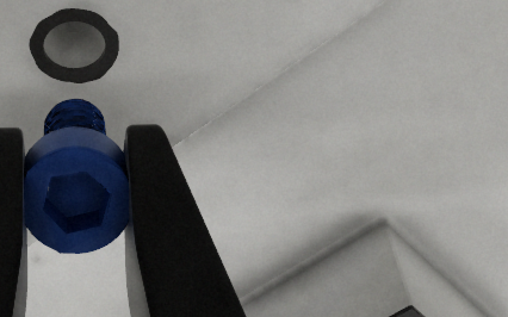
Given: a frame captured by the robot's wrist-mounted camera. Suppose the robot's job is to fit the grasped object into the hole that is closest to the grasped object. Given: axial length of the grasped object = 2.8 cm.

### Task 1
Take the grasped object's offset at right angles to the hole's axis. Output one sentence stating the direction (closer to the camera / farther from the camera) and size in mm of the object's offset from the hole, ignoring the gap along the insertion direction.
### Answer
The object is 2.5 mm farther from the camera.

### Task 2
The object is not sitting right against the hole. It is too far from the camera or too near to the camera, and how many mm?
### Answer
Too far from the camera, by 2.5 mm.

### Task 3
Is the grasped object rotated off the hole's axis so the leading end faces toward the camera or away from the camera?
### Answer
away

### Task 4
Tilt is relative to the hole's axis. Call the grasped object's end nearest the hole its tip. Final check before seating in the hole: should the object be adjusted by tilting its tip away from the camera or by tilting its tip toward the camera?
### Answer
It should be adjusted by tilting its tip 22° toward the camera.

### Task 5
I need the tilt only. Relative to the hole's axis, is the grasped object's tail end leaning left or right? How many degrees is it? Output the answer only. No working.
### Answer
0°

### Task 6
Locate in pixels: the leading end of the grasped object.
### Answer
x=74, y=126

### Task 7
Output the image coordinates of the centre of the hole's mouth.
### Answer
x=74, y=46

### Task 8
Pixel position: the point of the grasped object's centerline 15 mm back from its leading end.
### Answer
x=75, y=163

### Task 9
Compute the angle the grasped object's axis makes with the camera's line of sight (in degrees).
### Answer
17

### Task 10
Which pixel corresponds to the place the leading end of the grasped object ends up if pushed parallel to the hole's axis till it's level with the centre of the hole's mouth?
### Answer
x=73, y=61

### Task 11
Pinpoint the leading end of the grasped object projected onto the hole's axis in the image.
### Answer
x=75, y=112
